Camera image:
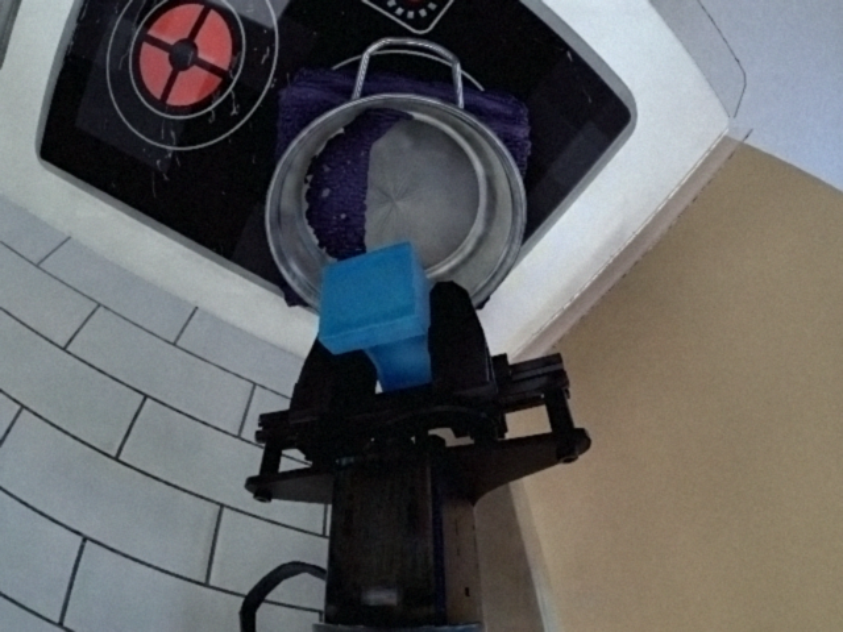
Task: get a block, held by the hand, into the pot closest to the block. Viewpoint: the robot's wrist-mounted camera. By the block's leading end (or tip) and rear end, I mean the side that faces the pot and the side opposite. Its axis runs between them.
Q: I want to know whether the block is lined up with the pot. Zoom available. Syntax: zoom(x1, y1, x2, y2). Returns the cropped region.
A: zoom(150, 0, 640, 490)
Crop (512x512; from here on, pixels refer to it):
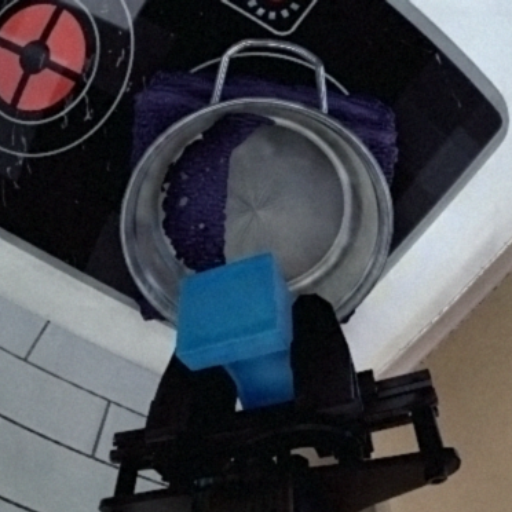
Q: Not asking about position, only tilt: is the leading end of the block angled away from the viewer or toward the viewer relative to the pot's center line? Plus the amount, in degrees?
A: Toward, 19°
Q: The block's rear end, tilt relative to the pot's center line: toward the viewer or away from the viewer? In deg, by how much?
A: Away, 19°
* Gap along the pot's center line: 15.2 mm
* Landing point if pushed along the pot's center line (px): (258, 298)
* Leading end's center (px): (259, 321)
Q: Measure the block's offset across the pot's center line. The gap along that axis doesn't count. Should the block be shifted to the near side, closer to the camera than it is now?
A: Yes
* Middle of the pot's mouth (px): (257, 239)
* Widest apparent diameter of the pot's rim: 264 px
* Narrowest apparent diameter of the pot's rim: 240 px
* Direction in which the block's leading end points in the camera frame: [-0.09, -0.82, 0.56]
